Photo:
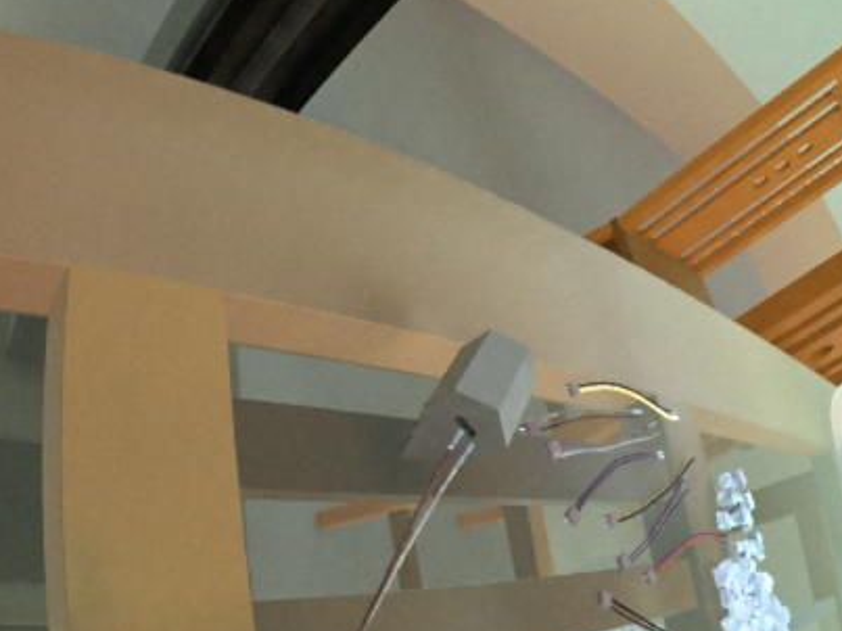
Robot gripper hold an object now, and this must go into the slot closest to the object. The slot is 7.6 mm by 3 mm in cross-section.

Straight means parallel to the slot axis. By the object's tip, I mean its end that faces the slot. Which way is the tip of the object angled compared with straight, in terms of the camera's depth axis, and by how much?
Toward the camera, 7°
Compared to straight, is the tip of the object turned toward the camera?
Yes
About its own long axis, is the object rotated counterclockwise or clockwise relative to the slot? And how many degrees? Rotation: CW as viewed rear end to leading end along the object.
Can't tell exactly from this view: somewhere between 18° clockwise and 12° counterclockwise. I'd look again from closer, or from another side.
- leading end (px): [466, 436]
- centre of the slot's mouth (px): [465, 426]
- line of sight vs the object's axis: 52°
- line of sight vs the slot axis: 45°
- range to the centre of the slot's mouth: 18.1 cm
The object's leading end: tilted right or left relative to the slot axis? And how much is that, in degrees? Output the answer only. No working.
1° right
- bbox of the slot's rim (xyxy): [454, 415, 476, 437]
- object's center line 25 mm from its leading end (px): [426, 507]
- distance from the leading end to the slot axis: 1.6 mm
